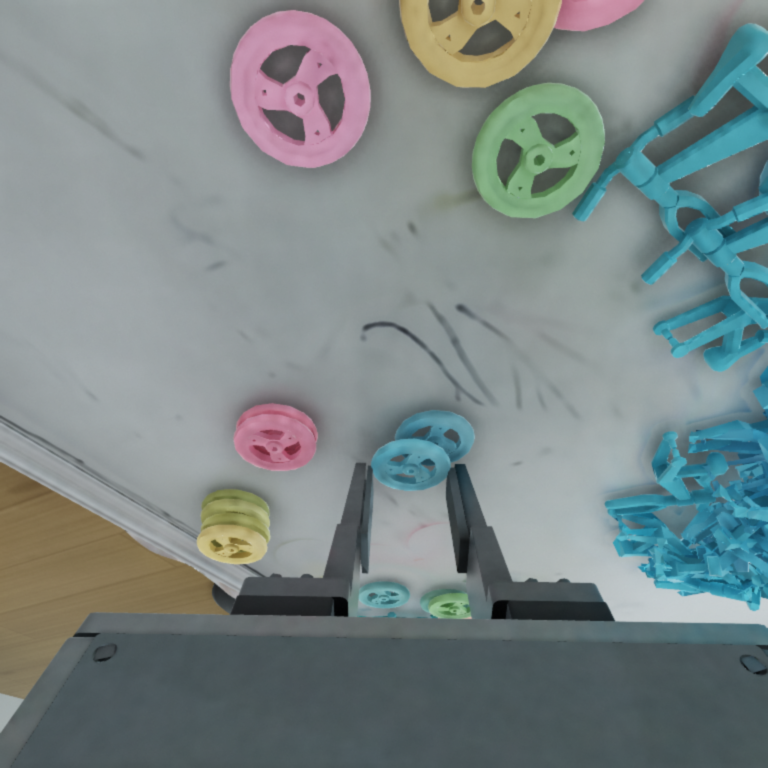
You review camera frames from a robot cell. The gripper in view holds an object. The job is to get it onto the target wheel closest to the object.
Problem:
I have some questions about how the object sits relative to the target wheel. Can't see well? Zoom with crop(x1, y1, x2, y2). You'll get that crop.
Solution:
crop(320, 350, 520, 550)
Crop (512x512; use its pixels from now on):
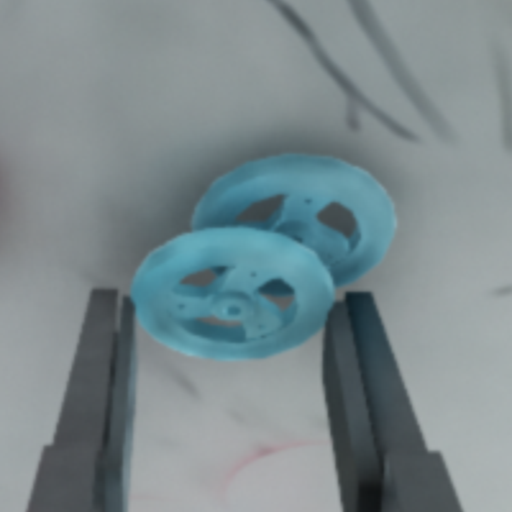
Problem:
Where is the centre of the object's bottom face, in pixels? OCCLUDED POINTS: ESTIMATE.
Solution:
[232, 283]
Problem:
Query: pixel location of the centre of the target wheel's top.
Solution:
[293, 241]
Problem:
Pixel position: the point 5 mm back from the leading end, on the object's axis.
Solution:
[232, 311]
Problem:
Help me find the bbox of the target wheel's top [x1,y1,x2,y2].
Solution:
[194, 175, 393, 301]
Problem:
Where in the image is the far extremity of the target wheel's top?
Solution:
[295, 301]
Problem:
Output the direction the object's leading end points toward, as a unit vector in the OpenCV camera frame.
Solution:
[0.03, -0.71, 0.70]
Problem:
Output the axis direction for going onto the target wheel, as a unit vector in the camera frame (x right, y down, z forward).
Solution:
[0.01, -0.70, 0.72]
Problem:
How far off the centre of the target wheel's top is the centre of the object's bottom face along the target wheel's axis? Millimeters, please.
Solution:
2.1 mm
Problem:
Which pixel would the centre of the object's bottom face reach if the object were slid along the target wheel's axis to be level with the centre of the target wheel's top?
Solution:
[231, 272]
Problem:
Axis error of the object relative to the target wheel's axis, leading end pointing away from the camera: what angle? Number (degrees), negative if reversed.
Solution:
-1
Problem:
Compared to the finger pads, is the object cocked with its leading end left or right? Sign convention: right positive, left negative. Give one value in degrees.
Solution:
0
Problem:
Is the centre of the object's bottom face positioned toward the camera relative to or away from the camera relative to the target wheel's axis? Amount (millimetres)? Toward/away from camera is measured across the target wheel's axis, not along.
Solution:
6.7 mm away
